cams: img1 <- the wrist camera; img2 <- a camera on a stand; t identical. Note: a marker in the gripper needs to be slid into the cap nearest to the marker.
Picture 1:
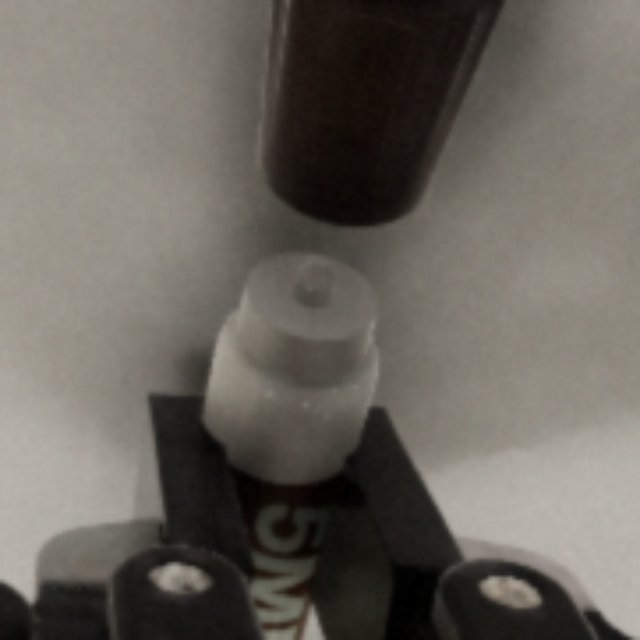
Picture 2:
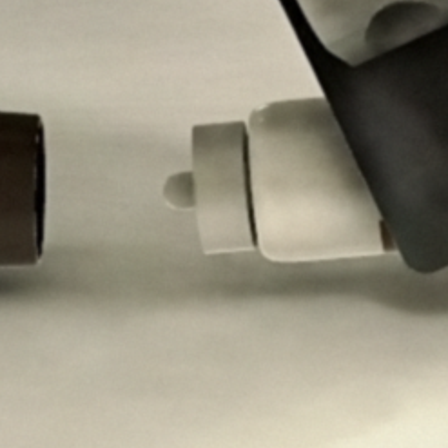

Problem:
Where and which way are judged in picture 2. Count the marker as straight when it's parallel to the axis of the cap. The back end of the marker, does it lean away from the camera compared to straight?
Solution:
No
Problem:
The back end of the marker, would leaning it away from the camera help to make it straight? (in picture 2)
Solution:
Yes
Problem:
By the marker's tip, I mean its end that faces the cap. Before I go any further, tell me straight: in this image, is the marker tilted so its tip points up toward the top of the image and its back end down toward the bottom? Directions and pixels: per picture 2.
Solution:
No
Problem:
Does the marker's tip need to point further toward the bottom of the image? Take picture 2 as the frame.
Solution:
No
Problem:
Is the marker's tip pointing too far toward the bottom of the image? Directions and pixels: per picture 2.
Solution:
Yes
